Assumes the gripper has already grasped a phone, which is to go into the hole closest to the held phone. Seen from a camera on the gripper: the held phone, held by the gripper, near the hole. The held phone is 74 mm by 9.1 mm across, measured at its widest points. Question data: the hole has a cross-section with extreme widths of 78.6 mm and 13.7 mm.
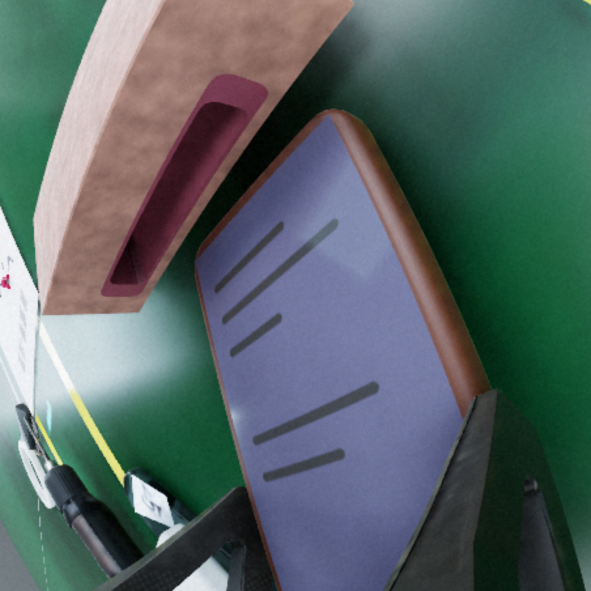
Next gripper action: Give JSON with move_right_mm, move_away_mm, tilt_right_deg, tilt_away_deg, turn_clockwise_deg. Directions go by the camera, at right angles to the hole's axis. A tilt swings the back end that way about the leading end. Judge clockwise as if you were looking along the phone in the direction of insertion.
{"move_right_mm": -27.9, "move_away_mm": 1.6, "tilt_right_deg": 6, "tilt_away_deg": -1, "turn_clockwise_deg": -1}
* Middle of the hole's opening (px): (165, 210)
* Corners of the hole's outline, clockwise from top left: (205, 98), (251, 111), (142, 284), (107, 284)
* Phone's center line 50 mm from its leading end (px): (312, 351)
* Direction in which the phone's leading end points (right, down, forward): [-0.28, -0.87, 0.41]
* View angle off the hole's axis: 51°
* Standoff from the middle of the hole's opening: 6.2 mm
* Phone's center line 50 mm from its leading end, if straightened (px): (332, 343)
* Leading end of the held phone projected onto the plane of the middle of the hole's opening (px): (252, 172)
